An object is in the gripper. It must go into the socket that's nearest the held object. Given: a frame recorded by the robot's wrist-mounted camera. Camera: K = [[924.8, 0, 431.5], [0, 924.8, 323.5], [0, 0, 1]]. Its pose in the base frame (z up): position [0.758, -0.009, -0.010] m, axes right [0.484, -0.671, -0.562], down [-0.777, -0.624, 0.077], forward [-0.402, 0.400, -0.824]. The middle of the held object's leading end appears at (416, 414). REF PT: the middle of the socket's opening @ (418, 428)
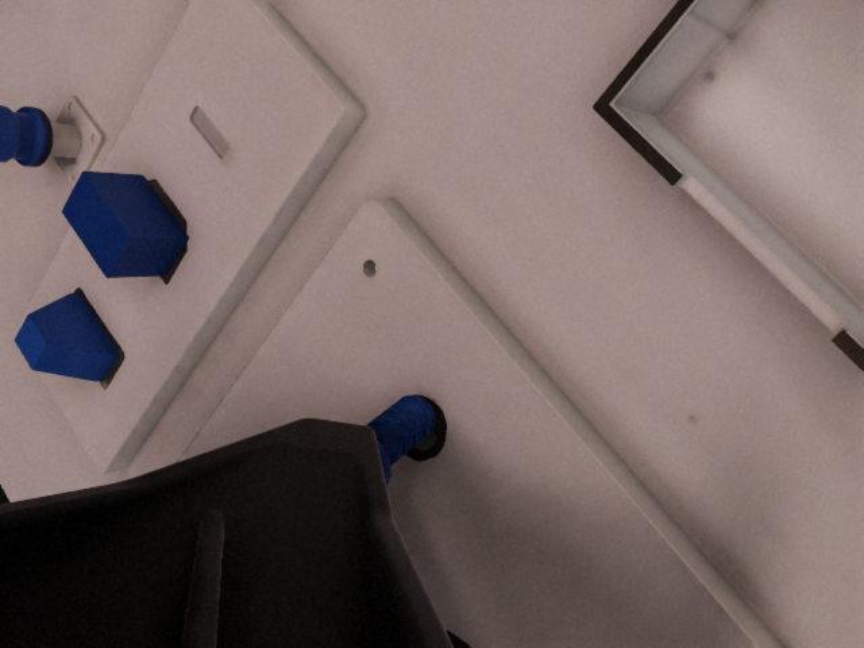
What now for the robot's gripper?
Tilt the object's rear end 15° toward the top of the picture, pivoting on its leading end. Shift the object 2.5 mm toward the bottom of the picture and 2.1 mm further from the camera. Then slide it straight in.

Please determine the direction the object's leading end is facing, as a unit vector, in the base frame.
[0.14, 0.21, -0.97]

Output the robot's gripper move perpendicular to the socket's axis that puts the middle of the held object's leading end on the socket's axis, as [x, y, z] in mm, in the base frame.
[-3.2, -0.8, 0.0]

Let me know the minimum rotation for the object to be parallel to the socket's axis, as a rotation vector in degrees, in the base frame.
[-12, 8, 0]

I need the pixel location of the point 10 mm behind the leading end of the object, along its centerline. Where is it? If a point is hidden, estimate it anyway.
(389, 436)

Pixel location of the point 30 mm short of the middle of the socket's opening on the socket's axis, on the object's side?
(312, 459)

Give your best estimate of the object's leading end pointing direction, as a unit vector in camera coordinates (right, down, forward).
[0.47, -0.31, 0.83]

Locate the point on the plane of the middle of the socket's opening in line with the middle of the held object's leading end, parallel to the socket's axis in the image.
(423, 412)

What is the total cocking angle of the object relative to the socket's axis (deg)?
15
